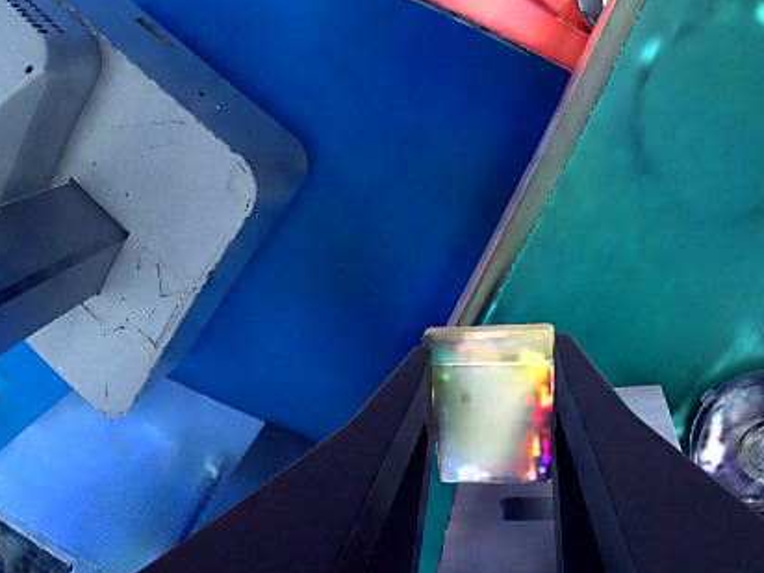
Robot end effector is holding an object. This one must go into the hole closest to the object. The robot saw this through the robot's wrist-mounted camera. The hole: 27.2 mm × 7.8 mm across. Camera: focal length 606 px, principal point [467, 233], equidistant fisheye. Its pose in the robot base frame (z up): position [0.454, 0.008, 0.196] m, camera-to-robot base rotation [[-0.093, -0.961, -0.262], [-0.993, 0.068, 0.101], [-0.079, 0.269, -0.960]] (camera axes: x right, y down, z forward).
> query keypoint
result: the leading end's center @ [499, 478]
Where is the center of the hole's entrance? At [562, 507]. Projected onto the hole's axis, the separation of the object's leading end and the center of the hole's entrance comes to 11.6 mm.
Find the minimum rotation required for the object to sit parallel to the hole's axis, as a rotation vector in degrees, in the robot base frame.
[0, -3, 0]

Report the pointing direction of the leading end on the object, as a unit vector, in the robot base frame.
[-1.00, 0.00, 0.06]

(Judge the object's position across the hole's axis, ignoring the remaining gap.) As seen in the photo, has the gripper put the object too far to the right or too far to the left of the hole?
It has put it too far to the left.

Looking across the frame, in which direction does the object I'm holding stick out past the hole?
To the left.

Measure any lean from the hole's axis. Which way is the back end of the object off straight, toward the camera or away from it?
Away from the camera, by 3.4°.

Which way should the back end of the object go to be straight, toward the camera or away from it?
Toward the camera, by 3.4°.

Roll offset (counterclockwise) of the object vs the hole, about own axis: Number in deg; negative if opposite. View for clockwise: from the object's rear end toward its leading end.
-0.3

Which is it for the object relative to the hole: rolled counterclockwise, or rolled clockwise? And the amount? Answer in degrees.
clockwise, 0.3°

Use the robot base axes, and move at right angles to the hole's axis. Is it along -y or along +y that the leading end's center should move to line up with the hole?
-y

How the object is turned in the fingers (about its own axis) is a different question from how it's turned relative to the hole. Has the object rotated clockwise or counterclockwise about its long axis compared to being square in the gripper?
clockwise

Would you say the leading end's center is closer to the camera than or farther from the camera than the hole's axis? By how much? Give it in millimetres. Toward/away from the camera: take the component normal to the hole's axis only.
closer, 2.5 mm

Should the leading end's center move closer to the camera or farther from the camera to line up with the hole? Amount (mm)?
farther, 2.5 mm

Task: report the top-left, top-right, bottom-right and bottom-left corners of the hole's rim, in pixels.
[501, 497], [623, 493], [626, 516], [498, 520]

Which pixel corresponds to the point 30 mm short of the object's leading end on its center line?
[489, 345]

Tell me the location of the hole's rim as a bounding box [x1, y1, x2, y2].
[498, 493, 626, 520]

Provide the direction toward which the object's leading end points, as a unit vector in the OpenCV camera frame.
[0.08, 0.98, 0.21]

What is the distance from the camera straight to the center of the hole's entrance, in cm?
13.7 cm

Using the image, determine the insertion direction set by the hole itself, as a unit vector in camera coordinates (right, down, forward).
[0.09, 0.96, 0.26]

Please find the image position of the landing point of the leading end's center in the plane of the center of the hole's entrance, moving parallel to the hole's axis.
[503, 518]
